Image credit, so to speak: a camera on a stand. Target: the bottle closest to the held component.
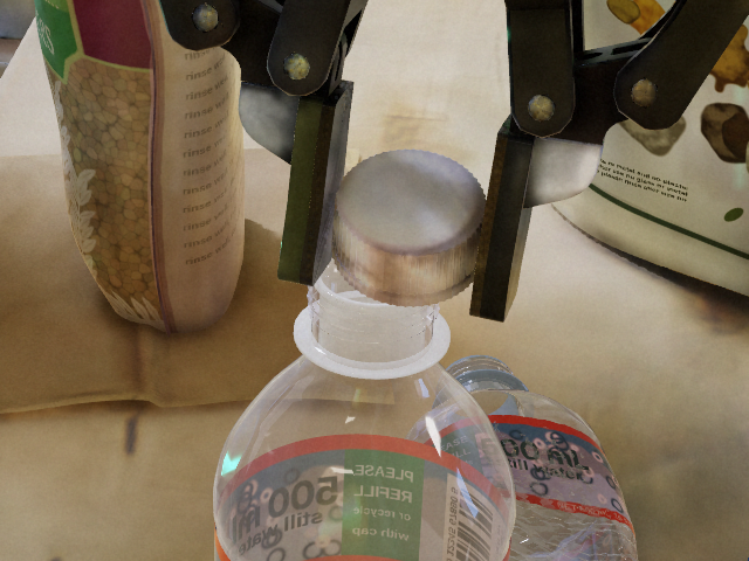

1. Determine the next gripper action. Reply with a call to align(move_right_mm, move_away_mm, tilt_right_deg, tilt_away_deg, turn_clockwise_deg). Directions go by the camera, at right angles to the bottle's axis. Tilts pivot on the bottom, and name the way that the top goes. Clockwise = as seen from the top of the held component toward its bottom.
align(-6.4, 2.0, 0, 16, 0)
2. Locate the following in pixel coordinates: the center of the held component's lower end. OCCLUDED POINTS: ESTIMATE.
(407, 251)
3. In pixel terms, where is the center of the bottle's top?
(374, 274)
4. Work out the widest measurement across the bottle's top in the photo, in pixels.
124 px
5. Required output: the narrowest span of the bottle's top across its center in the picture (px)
65 px
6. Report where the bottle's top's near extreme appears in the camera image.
(372, 308)
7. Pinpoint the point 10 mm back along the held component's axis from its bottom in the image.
(409, 217)
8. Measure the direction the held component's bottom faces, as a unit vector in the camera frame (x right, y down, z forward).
[-0.03, 0.66, 0.75]
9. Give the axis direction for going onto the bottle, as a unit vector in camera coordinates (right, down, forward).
[-0.04, 0.85, 0.53]
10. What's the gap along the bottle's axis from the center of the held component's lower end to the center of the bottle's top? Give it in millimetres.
7 mm
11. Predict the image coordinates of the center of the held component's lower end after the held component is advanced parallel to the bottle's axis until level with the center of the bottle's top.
(406, 281)
